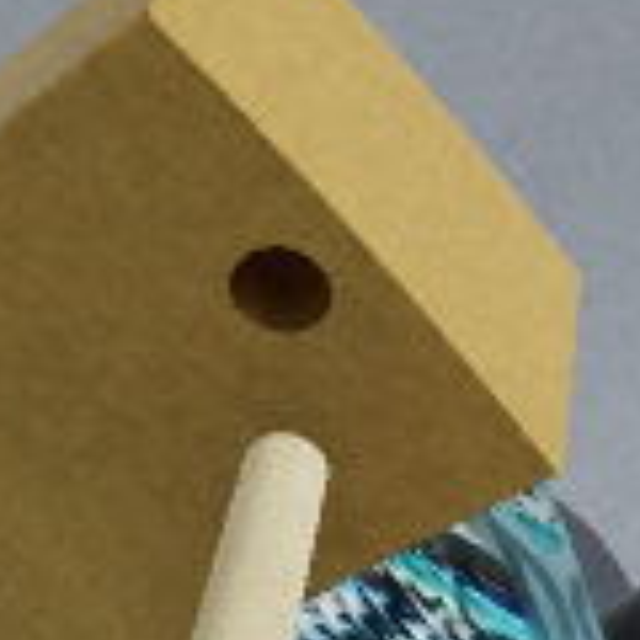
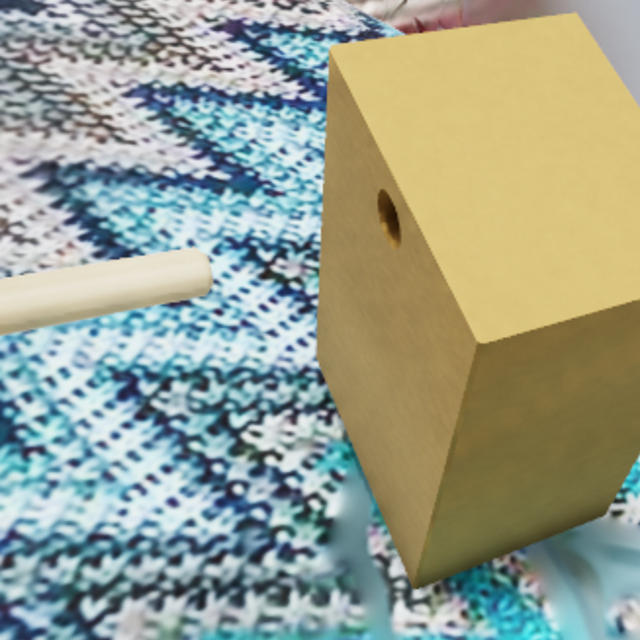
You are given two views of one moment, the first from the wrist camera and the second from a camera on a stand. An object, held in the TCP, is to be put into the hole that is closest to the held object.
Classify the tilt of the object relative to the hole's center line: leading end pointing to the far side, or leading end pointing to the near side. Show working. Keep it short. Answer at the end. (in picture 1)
Leading end at [287, 461]
10 mm back along its center line: [269, 534]
If it were straight, that would be at [264, 539]
The difference has a component of 6.0 px to the near side
At about 11.35 px/mm, that's 6.0 / 11.35 = 0.5 mm
Its rear end leans asin(0.5 / 10) = 3° that way, so its leading end points to the far side
So: far side
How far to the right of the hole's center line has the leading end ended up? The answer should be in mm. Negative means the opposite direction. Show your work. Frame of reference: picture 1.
Leading end at [287, 461], hole at [280, 290]
Gap along the axis ≈ 24.5 mm
Pushed straight in, it lands at [334, 306]
Its miss has a component of 55.9 px right
Scale that way ≈ 12.38 px/mm
Offset = 55.9 / 12.38 = 4.5 mm
So: 4.5
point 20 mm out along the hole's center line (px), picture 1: [237, 412]
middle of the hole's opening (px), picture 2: [389, 220]
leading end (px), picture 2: [208, 270]
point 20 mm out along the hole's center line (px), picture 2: [238, 252]
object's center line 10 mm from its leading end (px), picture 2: [119, 286]
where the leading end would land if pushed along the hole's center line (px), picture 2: [400, 227]
